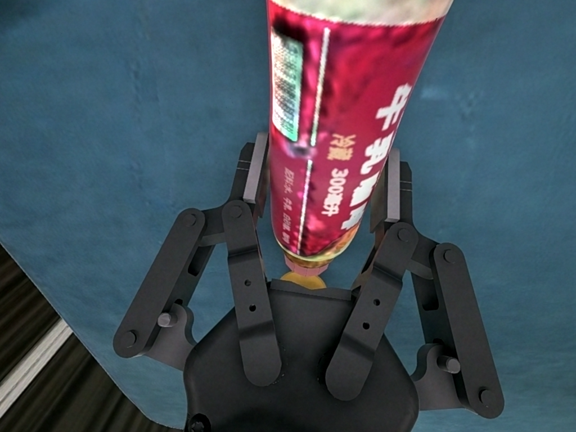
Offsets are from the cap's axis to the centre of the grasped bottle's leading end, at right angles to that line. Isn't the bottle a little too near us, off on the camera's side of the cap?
No
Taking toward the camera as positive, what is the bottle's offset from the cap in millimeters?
-3.4 mm
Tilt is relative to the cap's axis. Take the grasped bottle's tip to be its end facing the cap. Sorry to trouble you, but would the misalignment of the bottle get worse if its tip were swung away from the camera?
Yes
